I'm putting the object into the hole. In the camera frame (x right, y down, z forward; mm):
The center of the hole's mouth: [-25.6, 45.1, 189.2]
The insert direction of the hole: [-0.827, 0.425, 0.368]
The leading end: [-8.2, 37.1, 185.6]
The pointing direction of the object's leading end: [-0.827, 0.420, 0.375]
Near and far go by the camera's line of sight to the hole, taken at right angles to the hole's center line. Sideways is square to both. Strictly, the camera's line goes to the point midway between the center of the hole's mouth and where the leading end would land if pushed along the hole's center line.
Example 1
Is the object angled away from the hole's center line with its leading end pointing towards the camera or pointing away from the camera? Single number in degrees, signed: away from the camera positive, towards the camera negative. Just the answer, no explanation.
0.4
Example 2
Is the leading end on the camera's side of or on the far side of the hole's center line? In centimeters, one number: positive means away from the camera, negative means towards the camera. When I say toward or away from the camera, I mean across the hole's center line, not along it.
0.38
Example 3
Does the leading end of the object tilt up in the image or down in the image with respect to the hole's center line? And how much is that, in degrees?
Up, 0.3 degrees
